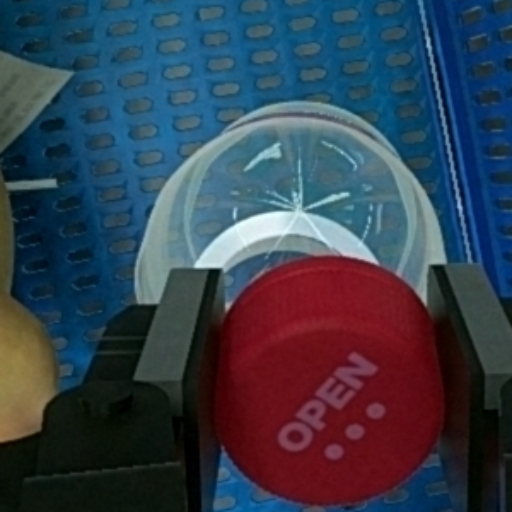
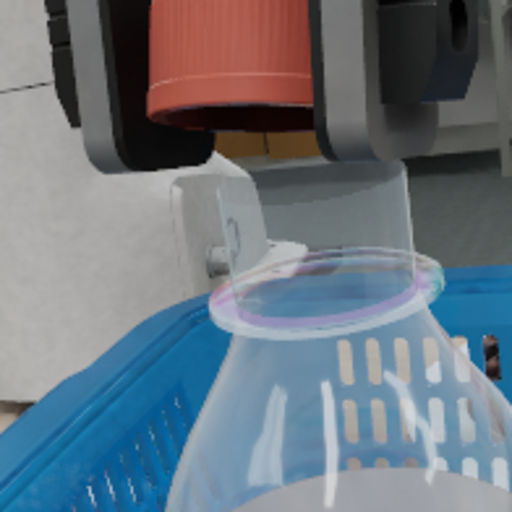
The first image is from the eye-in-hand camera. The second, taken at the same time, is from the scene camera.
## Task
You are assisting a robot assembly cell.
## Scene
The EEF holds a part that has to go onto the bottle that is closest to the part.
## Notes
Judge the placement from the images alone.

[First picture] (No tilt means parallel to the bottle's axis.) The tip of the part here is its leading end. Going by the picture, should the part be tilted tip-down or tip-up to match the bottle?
tip-down

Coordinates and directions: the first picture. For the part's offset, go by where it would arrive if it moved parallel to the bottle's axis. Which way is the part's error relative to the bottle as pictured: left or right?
Right
